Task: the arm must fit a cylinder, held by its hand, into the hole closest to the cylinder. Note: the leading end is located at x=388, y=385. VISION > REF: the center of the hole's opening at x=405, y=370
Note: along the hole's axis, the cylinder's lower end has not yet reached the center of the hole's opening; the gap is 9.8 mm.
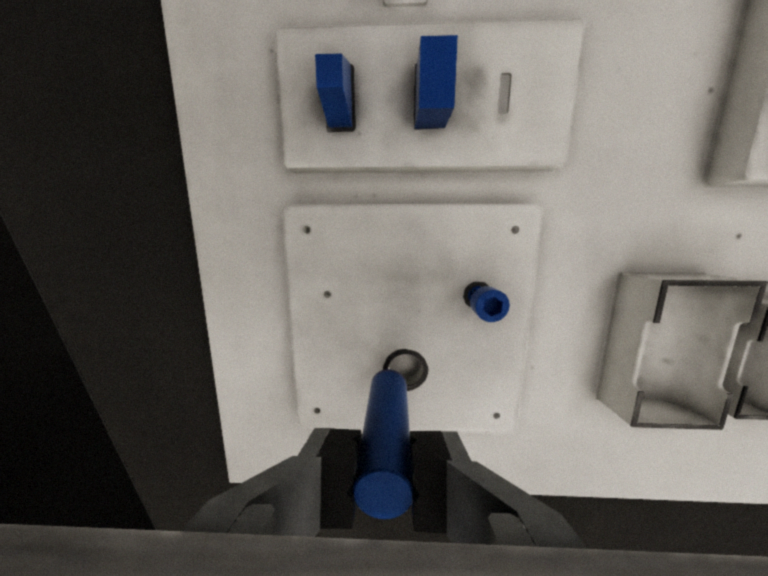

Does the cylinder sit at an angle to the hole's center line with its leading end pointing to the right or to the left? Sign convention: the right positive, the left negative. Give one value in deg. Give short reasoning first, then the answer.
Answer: Leading end at x=388, y=385
30 mm back along its center line: x=386, y=435
If it were straight, that would be at x=386, y=436
The difference has a component of 0.6 px to the left
At about 2.98 px/mm, that's 0.6 / 2.98 = 0.2 mm
Its tail end leans asin(0.2 / 30) = 0° that way
So: 0
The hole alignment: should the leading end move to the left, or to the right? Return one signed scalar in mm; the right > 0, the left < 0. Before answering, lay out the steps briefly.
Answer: Leading end at x=388, y=385, hole at x=405, y=370
Gap along the axis ≈ 9.8 mm
Pushed straight in, it lands at x=389, y=373
Its miss has a component of 16.5 px to the left
Scale that way ≈ 2.06 px/mm
Offset = 16.5 / 2.06 = 8.0 mm
So: 8.0
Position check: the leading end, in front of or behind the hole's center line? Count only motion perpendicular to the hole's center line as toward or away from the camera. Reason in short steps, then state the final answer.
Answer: Leading end at x=388, y=385, hole at x=405, y=370
Gap along the axis ≈ 9.8 mm
Pushed straight in, it lands at x=389, y=373
Its miss has a component of 3.0 px away from the viewer
Scale that way ≈ 1.88 px/mm
Offset = 3.0 / 1.88 = 1.6 mm
So: Behind
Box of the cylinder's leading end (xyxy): [371, 368, 406, 400]
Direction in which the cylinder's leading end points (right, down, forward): [0.05, -0.19, 0.98]
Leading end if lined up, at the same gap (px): x=406, y=381
